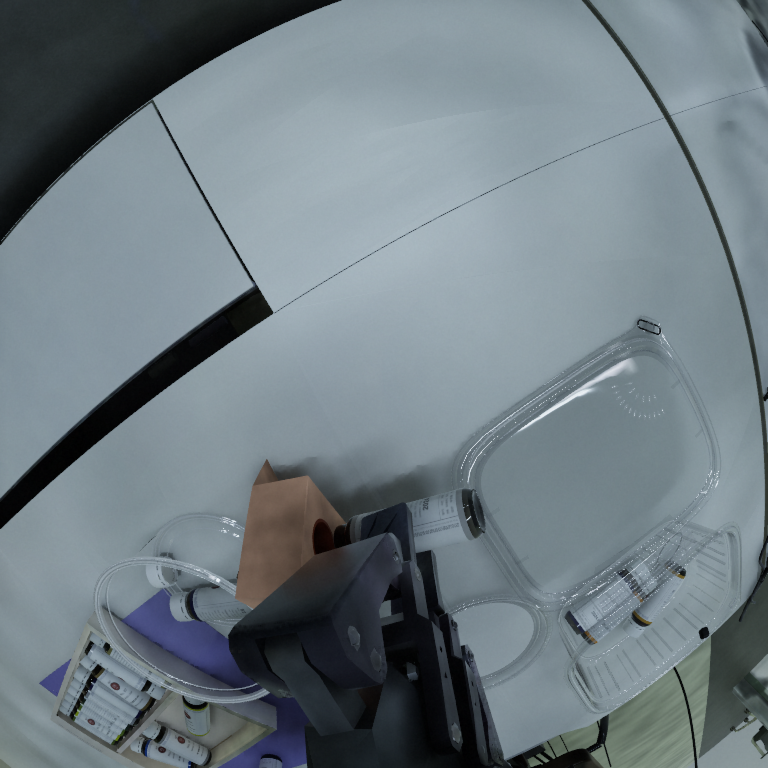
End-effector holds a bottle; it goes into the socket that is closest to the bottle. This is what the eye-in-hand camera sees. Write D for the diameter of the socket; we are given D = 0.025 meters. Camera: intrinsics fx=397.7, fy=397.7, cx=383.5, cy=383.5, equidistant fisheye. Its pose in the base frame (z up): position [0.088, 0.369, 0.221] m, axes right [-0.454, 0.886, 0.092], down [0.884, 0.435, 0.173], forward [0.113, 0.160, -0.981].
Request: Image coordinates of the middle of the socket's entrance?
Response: (325, 547)
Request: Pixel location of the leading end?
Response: (343, 542)
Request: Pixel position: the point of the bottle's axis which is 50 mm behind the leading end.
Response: (437, 521)
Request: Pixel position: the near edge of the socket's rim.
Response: (314, 548)
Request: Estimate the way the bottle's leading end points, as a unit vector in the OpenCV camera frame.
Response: [-0.89, 0.34, 0.31]
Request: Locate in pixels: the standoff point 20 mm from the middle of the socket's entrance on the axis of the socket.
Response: (364, 540)
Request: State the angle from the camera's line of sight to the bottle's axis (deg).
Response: 60 degrees
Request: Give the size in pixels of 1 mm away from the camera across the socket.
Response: 0.8
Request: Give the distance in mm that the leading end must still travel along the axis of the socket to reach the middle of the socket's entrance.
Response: 5.0 mm
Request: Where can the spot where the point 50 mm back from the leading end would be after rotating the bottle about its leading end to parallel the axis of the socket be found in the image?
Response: (441, 524)
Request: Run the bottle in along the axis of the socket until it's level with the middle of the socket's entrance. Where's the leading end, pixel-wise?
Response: (334, 543)
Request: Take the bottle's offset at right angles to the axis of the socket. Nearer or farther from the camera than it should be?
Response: farther
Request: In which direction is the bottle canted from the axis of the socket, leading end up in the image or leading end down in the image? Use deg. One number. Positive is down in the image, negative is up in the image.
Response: 2
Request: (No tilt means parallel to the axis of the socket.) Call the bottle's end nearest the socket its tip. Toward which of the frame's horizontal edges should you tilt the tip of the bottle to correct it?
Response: Toward the top edge
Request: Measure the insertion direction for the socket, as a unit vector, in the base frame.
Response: [0.67, -0.71, -0.20]
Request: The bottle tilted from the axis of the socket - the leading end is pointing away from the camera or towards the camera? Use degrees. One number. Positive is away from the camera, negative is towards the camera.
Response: 11
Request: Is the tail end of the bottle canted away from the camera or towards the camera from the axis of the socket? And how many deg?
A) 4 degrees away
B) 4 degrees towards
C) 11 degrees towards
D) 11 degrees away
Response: C
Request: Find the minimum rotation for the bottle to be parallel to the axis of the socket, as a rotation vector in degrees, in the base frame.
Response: [-7, -4, -7]
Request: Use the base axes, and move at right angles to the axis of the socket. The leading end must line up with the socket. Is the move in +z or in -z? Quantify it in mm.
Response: +z, 11.5 mm
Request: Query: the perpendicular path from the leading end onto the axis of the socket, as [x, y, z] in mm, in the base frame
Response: [-3.2, -6.2, 11.5]
